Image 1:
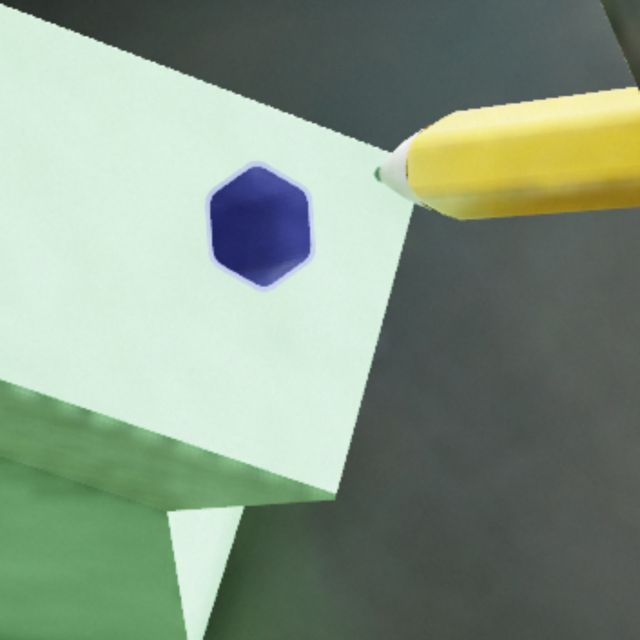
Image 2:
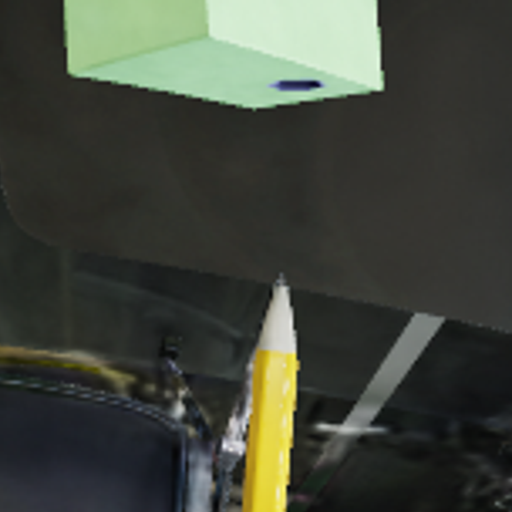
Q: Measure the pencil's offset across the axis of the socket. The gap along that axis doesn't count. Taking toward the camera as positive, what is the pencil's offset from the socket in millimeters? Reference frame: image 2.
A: 4.0 mm
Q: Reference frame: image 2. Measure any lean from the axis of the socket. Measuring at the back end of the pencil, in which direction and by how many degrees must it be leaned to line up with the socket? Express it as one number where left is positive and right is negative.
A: -6°
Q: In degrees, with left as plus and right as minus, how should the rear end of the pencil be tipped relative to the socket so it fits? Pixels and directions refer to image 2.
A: -6°
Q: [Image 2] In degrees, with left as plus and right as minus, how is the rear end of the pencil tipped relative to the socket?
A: +6°
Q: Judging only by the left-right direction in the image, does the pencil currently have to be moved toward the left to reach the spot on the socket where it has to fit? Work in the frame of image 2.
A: No
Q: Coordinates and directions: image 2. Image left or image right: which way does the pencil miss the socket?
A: Image left
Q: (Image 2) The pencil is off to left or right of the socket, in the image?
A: Left
